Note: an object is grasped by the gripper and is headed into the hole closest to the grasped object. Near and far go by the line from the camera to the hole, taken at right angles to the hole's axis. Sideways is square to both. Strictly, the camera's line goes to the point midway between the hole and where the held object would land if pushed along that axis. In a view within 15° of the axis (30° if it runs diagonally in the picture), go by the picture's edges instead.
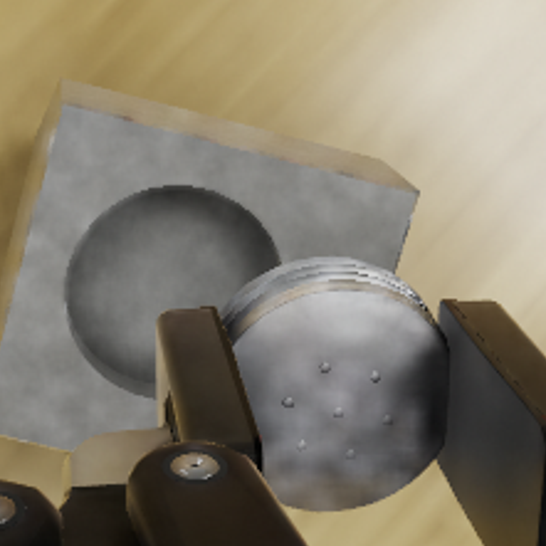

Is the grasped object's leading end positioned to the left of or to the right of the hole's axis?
Right

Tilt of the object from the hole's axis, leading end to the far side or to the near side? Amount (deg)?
8° to the near side

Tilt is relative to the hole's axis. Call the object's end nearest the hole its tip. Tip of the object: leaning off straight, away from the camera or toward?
Toward

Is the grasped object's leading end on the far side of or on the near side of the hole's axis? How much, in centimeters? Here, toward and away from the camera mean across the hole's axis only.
0.64 cm to the far side

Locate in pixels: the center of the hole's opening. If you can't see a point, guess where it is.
(174, 294)

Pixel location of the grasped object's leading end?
(320, 369)

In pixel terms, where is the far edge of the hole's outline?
(216, 392)

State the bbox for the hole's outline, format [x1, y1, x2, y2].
[64, 185, 284, 400]

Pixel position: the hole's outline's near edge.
(131, 194)

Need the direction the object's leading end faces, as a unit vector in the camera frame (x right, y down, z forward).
[-0.03, -0.30, 0.95]

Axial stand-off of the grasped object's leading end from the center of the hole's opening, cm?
3.14 cm

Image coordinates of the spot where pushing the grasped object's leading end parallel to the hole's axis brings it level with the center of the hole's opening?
(280, 296)

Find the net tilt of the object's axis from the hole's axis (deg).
8
